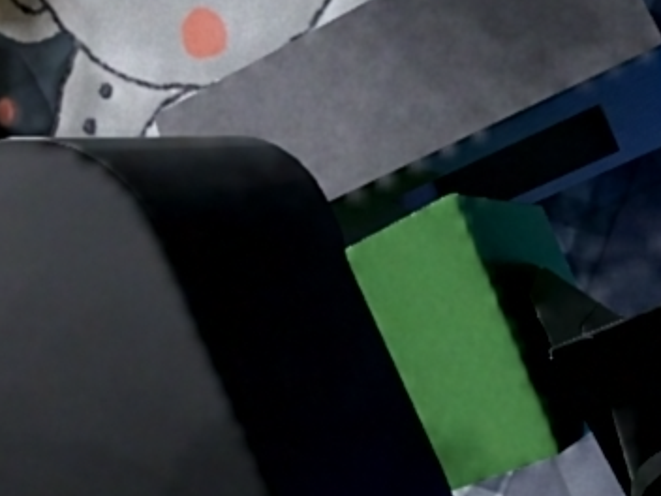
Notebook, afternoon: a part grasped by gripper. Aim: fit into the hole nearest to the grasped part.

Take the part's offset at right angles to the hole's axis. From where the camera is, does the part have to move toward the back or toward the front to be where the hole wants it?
back

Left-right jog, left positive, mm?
-29.6 mm
